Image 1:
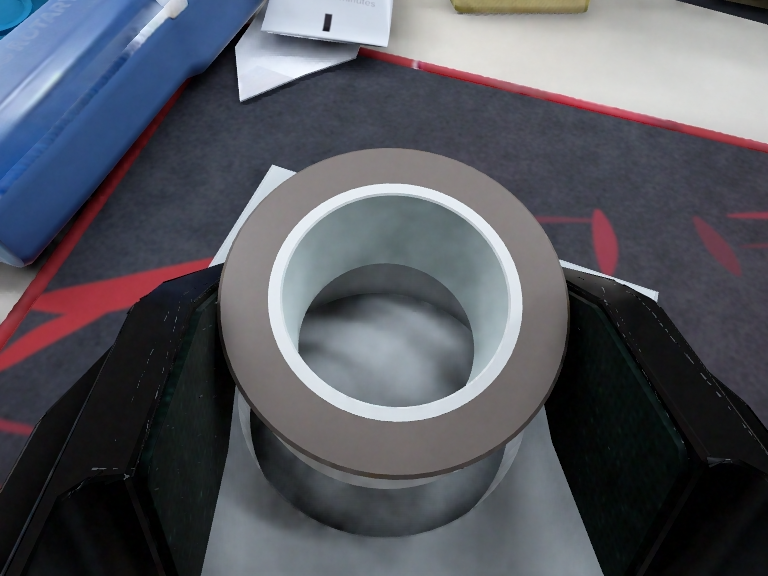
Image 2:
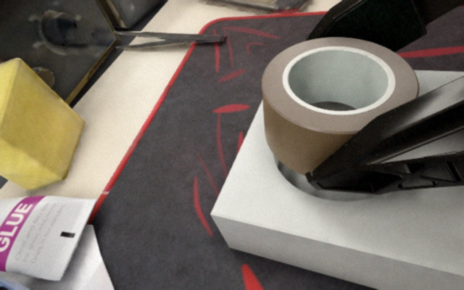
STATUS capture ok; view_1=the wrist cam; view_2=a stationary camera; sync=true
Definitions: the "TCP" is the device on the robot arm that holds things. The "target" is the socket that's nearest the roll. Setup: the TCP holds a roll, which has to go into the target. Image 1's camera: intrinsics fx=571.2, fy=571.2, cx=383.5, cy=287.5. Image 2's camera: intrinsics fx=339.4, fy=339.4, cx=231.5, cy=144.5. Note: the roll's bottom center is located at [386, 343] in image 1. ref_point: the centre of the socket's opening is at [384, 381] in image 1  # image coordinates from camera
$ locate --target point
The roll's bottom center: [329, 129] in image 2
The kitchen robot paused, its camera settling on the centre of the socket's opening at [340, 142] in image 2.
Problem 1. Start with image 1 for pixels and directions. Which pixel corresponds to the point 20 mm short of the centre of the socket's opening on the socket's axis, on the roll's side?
[391, 337]
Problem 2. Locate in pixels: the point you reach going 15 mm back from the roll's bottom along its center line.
[392, 315]
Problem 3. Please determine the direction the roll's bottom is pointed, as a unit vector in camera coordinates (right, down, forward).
[-0.05, 0.37, 0.93]
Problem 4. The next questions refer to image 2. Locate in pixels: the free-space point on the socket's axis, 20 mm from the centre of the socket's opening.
[340, 105]
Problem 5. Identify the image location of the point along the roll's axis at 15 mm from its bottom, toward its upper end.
[333, 99]
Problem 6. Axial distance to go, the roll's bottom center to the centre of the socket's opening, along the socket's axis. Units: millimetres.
8 mm
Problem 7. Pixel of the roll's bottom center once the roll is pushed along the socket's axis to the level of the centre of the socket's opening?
[330, 143]
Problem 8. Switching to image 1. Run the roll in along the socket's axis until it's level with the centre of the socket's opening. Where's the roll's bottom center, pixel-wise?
[384, 361]
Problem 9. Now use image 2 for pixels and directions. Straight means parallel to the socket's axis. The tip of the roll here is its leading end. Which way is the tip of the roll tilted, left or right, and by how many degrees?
Left, 7 degrees
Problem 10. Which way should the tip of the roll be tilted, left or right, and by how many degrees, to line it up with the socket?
Right, 7 degrees
